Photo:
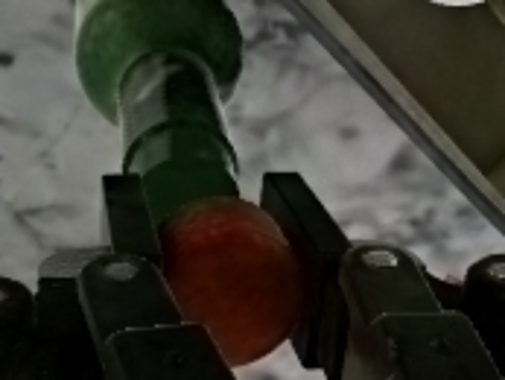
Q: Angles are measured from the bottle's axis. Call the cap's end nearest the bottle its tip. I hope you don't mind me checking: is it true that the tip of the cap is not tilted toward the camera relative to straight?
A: Yes
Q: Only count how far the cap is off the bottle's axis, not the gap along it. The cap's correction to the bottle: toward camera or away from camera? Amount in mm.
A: Away from camera, 4 mm.
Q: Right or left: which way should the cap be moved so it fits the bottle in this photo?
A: left
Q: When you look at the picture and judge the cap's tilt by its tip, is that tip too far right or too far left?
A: The tip is too far left.
